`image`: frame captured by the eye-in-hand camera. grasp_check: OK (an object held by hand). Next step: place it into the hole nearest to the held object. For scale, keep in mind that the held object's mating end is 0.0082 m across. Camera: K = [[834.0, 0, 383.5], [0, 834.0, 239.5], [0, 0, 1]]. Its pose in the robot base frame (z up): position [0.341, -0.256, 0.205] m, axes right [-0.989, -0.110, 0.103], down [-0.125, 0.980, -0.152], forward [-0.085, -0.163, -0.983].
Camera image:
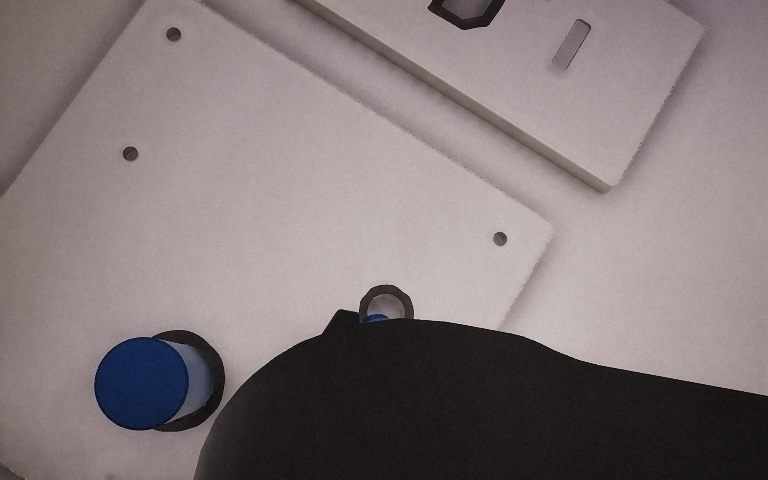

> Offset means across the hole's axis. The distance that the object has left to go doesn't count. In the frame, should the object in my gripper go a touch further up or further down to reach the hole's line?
up
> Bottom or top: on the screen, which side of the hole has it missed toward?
bottom
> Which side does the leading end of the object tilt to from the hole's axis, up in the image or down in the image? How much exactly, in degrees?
Can't tell exactly from this view: somewhere between 21° up and 31° down. I'd look again from closer, or from another side.
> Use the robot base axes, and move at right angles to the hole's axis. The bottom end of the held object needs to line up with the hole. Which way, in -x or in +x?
-x
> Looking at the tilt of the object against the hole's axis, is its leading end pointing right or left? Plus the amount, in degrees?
Unclear from this view: probably between 21° left and 30° right. A closer look or another angle would help.
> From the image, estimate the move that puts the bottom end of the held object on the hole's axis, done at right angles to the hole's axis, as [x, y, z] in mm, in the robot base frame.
[-3.3, -5.8, 0.0]
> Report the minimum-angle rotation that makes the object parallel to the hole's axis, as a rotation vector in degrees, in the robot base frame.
[13, -1, 0]
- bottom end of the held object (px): [376, 333]
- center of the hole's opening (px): [386, 312]
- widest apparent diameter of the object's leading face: 40 px
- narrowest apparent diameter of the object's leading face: 39 px
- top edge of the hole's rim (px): [386, 293]
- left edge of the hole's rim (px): [367, 312]
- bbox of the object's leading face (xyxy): [356, 313, 396, 352]
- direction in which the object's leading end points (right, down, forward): [-0.07, -0.06, 1.00]
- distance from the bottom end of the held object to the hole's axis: 6.6 mm
